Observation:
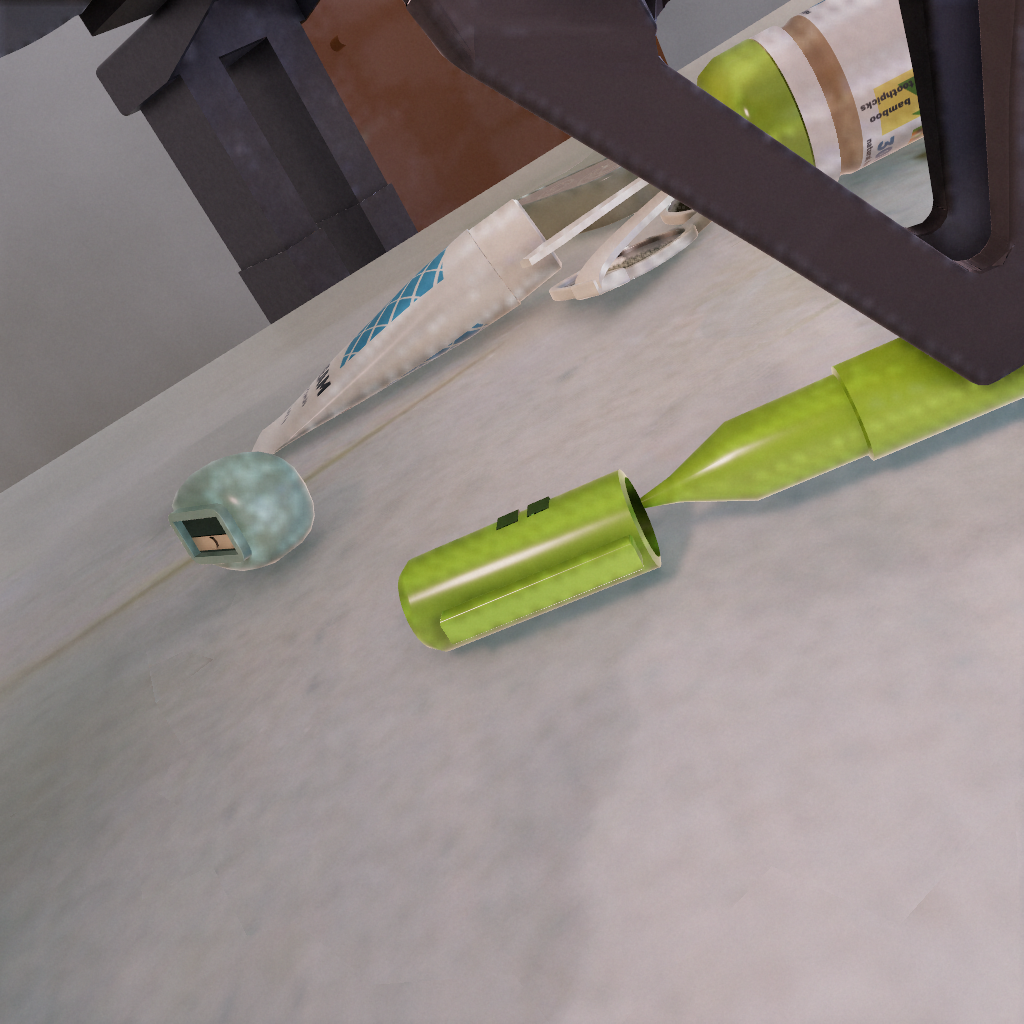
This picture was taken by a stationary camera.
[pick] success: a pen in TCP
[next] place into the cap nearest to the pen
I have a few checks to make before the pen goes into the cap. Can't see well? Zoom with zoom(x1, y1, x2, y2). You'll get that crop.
zoom(620, 380, 870, 630)
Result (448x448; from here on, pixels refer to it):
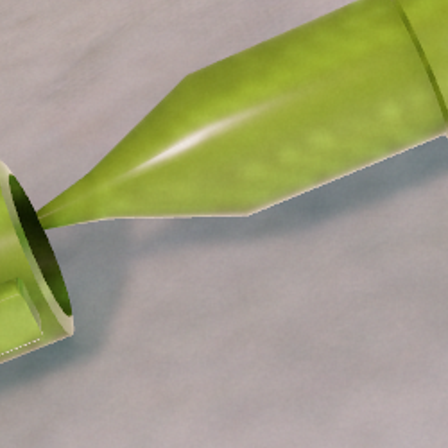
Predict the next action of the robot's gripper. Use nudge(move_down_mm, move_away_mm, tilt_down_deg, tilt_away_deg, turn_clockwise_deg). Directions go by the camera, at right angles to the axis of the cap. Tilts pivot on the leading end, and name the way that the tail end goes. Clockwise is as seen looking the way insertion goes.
nudge(1.8, 1.0, 0, 0, 0)
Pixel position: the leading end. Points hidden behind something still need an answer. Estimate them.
(40, 220)
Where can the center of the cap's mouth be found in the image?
(39, 245)
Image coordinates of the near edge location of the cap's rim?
(30, 249)
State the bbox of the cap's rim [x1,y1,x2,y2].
[8, 173, 71, 317]
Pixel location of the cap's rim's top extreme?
(9, 173)
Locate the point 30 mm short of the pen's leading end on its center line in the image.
(403, 65)
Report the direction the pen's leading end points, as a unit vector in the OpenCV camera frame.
[-0.89, 0.39, 0.25]
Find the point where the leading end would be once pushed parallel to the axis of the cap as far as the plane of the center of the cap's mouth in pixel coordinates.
(29, 225)
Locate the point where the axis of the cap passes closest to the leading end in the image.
(50, 240)
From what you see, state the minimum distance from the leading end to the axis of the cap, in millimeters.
2.1 mm
